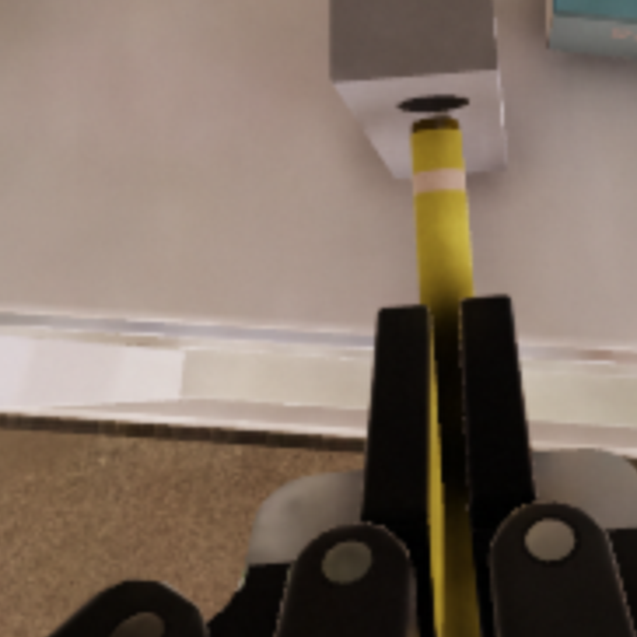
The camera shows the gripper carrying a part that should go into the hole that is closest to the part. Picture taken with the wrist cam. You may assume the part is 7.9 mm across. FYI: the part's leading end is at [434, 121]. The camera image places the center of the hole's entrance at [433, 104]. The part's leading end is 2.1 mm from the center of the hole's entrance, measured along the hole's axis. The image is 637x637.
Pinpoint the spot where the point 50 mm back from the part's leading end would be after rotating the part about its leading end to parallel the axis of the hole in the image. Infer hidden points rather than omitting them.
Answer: [456, 521]
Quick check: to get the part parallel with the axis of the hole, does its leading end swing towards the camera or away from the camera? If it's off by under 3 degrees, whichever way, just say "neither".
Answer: neither
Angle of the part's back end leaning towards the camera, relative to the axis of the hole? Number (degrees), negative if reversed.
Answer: 0
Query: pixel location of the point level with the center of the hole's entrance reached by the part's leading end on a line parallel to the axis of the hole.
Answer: [434, 107]
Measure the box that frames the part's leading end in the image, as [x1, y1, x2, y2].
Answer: [410, 115, 459, 126]
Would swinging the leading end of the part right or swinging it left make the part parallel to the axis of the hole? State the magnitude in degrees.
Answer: right, 1 degree
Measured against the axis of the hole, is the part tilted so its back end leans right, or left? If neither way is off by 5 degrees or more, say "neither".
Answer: neither
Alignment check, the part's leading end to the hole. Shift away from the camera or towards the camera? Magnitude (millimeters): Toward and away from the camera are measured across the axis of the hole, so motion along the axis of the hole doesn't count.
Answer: Hard to tell from this view: somewhere between 4 mm towards and 6 mm away. I'd look again from closer, or from another side.
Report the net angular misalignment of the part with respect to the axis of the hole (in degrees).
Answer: 1 degree
